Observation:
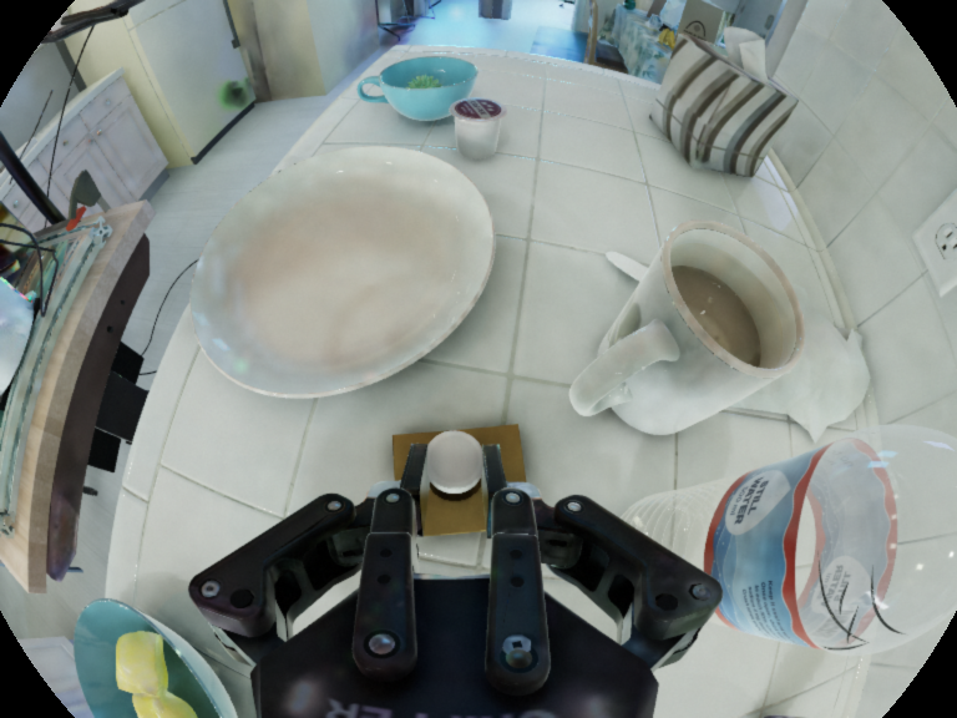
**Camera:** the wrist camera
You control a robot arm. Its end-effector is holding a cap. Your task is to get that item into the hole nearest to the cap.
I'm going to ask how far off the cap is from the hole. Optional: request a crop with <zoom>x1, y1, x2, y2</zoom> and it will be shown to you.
<zoom>380, 380, 510, 510</zoom>
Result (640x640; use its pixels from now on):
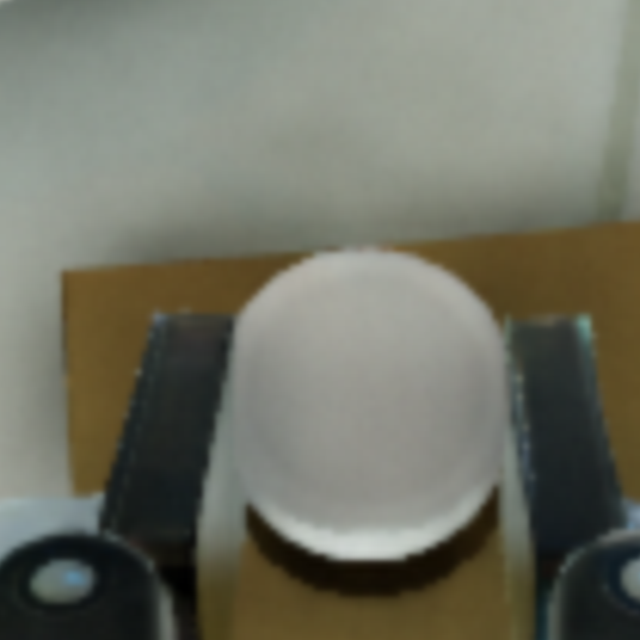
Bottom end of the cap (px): [366, 419]
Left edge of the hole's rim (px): [220, 447]
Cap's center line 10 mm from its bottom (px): [366, 395]
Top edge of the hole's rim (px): [370, 307]
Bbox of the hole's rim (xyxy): [221, 309, 515, 596]
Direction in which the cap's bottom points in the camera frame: [-0.06, 0.47, 0.88]
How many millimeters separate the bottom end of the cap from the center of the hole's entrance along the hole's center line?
Can't tell exactly from nearly end-on: about 21 to 41 mm. A side view would settle it.
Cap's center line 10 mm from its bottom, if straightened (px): [363, 402]
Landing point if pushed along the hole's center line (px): [372, 456]
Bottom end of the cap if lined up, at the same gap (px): [361, 413]
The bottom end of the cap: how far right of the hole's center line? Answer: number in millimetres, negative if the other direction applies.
+0.4
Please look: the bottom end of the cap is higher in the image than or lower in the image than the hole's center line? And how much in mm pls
0.5 mm lower
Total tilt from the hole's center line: 4 degrees
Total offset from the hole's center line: 0.7 mm
